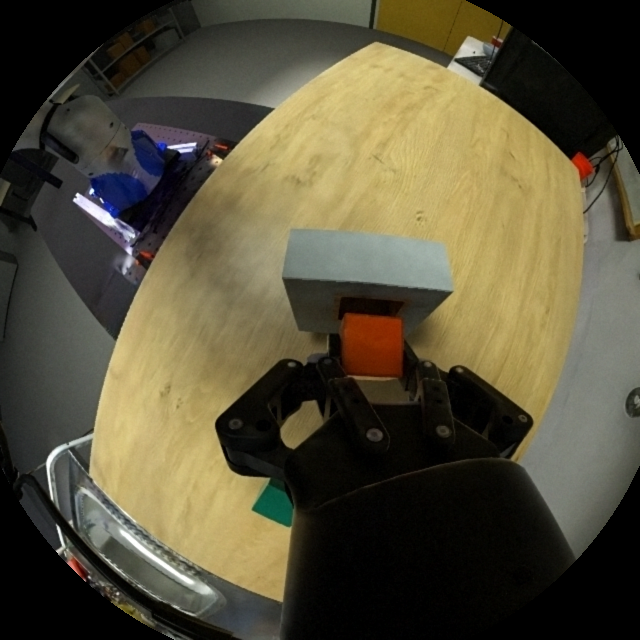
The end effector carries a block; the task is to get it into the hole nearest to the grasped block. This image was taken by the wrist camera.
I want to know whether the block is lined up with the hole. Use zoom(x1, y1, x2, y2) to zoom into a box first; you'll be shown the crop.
zoom(300, 250, 440, 390)
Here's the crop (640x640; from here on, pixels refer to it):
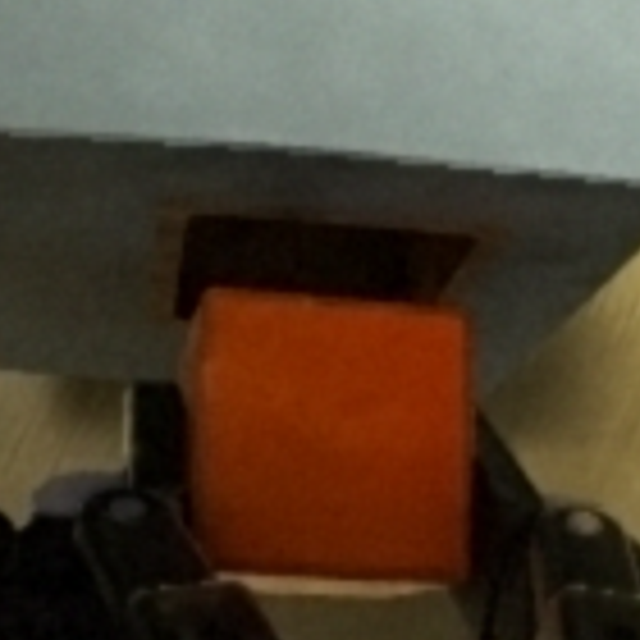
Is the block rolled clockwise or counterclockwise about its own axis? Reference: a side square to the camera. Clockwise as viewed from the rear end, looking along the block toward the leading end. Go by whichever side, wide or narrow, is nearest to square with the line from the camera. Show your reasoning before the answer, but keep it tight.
Across its leading end, its midline runs from (189, 320) to (433, 342)
Square to the camera, that would run from (189, 328) to (438, 335)
So it's rolled about 12° clockwise
Answer: Clockwise
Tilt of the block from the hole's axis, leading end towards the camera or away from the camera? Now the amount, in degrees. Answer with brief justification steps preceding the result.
If it were straight, the block would be seen about 70° from end-on
It's seen about 74° from end-on
Its rear end leans 74 - 70 = 4° away from the camera, so its leading end points towards the camera
Answer: Towards, 4°
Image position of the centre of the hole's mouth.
(313, 282)
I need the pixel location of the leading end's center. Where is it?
(314, 331)
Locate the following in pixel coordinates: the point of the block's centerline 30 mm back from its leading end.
(306, 524)
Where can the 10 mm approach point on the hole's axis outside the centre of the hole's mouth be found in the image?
(312, 341)
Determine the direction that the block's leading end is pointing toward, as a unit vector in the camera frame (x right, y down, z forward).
[0.09, -0.96, 0.28]
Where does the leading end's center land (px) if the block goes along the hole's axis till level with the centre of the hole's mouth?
(314, 282)
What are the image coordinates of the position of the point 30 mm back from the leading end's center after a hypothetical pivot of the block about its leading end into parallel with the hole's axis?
(310, 523)
